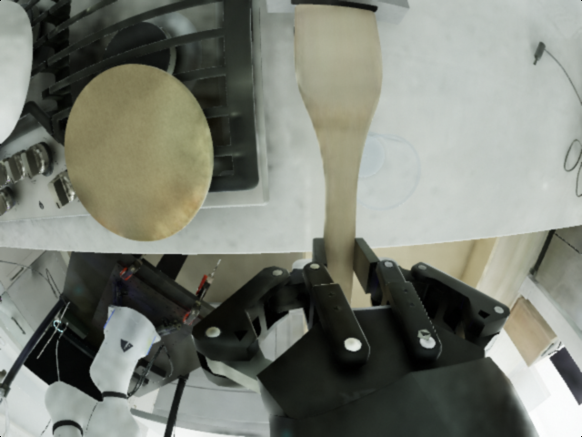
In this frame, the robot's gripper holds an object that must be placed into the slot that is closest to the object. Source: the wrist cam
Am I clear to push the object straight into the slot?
No. Tilt the object's tail end 7° toward the camera, pivoting on its leading end. Then push it straight in.
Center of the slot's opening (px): (335, 3)
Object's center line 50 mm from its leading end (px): (339, 61)
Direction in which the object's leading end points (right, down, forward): [0.00, -0.98, -0.19]
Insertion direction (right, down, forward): [0.01, -1.00, -0.07]
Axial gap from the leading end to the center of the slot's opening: 3.2 mm
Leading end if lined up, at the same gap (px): (335, 6)
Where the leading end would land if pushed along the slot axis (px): (335, 3)
